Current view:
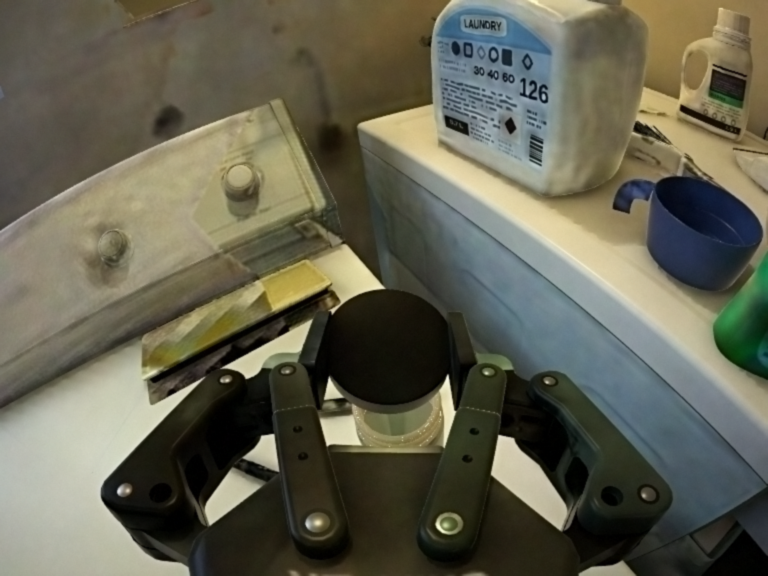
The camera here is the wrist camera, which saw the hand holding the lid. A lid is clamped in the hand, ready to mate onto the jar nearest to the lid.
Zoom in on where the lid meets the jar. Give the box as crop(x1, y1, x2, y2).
crop(240, 260, 500, 520)
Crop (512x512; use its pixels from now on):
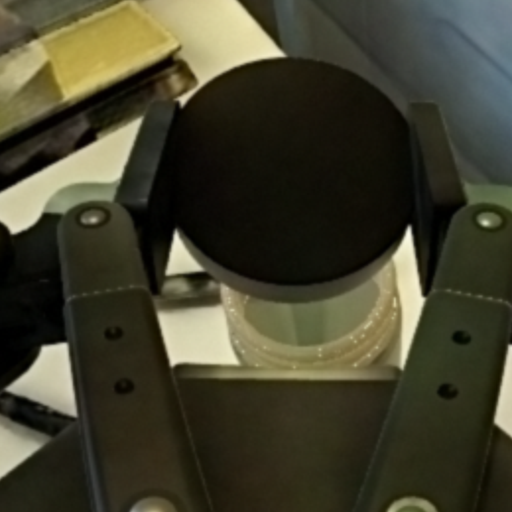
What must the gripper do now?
Swing the lid's back end 5° left and 14° away from the camera, pivoting on its bottom. Then guide it straight on.
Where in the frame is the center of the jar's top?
(307, 278)
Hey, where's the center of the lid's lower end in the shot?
(290, 189)
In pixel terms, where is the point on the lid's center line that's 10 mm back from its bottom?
(291, 168)
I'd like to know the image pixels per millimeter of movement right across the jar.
4.0
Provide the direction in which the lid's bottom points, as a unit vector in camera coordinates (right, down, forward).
[0.00, 0.57, 0.82]
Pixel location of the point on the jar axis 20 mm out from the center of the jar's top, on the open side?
(298, 234)
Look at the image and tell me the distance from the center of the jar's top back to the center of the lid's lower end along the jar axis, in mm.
37.0 mm
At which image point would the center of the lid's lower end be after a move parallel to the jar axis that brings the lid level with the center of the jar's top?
(307, 278)
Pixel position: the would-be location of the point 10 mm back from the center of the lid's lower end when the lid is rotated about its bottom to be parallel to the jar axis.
(285, 159)
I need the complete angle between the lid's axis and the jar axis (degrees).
15°
